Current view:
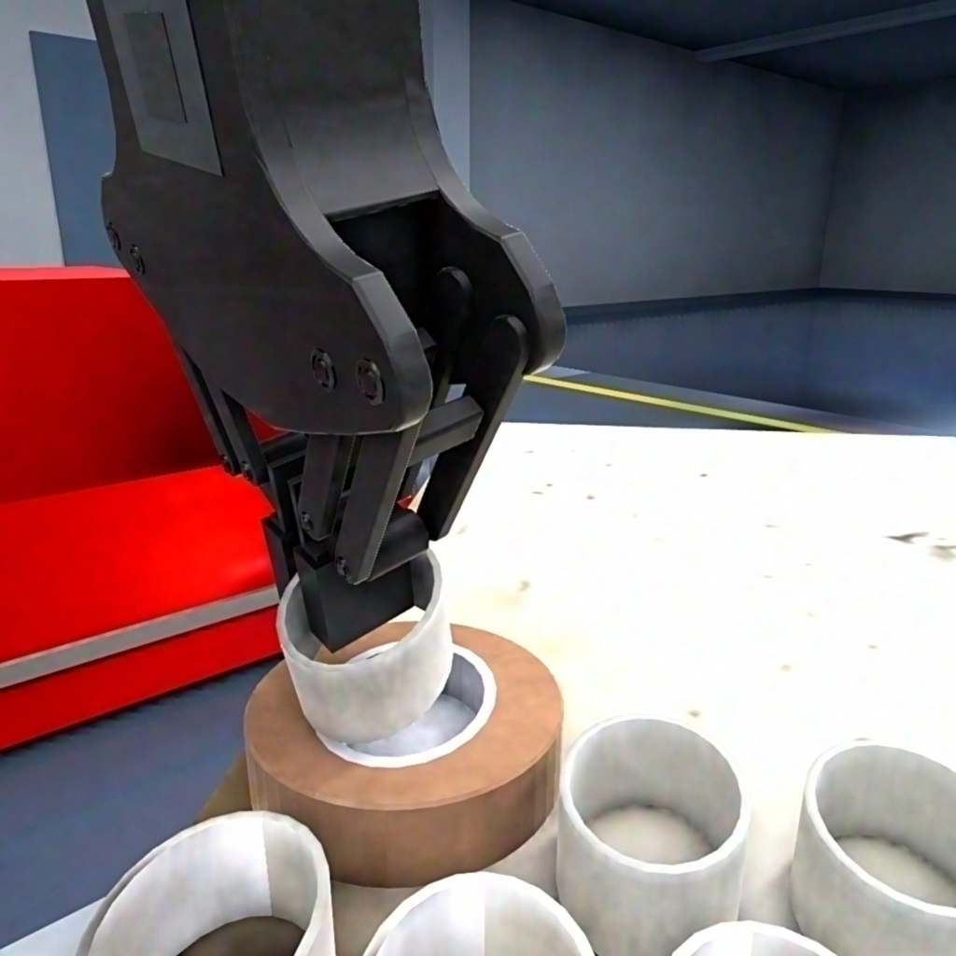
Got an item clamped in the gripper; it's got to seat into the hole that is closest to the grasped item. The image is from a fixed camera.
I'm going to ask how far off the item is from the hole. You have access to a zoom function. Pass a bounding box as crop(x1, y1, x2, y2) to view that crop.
crop(170, 390, 610, 830)
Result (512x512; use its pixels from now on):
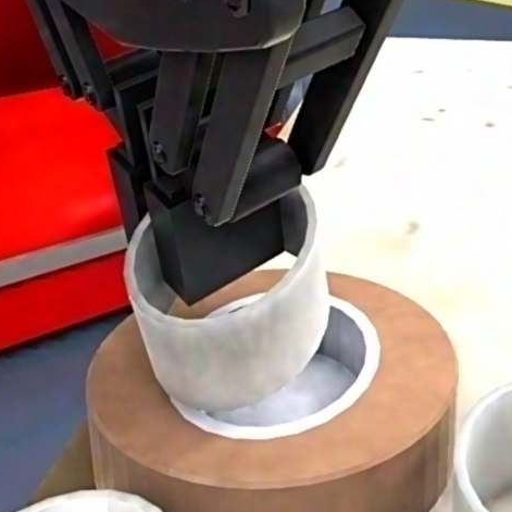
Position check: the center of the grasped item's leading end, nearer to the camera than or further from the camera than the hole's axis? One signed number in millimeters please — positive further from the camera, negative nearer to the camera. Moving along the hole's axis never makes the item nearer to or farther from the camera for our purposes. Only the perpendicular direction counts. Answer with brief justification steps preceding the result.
Lower end at [241, 319], hole at [275, 354]
Gap along the axis ≈ 5.1 mm
Pushed straight in, it lands at [243, 347]
Its miss has a component of 9.1 px further from the camera
Scale that way ≈ 3.57 px/mm
Offset = 9.1 / 3.57 = 2.5 mm
So: 2.5
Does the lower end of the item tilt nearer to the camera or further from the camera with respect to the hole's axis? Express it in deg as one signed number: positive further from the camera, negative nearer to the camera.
16
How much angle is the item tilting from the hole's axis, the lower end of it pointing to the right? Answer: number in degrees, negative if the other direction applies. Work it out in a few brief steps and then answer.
Lower end at [241, 319]
10 mm back along its center line: [231, 274]
If it were straight, that would be at [239, 262]
The difference has a component of 8.1 px to the left
At about 6.6 px/mm, that's 8.1 / 6.6 = 1.2 mm
Its top leans asin(1.2 / 10) = 7° that way, so its lower end points to the right
So: 7
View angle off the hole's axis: 57°
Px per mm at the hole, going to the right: 6.4
